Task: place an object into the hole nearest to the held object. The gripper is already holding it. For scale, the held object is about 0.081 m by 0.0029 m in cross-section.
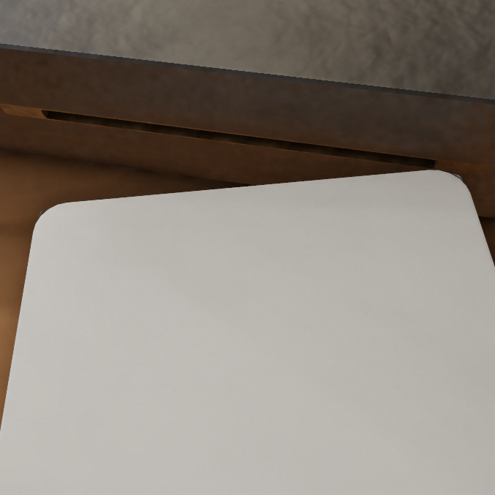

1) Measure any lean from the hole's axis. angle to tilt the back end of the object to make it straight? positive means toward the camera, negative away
-11°
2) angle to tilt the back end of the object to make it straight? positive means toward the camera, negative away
-11°
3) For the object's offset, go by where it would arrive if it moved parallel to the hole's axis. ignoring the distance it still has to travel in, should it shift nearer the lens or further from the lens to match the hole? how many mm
further from the lens, 2 mm
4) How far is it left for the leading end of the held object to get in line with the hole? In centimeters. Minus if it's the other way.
0.4
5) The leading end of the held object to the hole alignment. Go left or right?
Left
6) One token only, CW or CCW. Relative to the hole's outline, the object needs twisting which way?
CW
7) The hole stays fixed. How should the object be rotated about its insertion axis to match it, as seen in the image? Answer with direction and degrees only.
clockwise 4 degrees
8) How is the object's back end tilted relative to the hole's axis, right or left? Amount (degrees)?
Right, 11 degrees
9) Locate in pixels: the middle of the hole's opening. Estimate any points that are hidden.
[232, 138]
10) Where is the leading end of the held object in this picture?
[242, 189]
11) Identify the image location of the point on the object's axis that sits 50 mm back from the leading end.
[262, 482]
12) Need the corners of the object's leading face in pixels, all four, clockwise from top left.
[51, 202], [445, 167], [441, 176], [57, 210]
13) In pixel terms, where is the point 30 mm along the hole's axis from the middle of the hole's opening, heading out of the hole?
[205, 280]
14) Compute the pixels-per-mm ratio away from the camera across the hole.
2.4
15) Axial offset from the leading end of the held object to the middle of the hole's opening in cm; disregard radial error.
1.2 cm
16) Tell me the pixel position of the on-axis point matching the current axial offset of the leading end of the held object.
[222, 191]
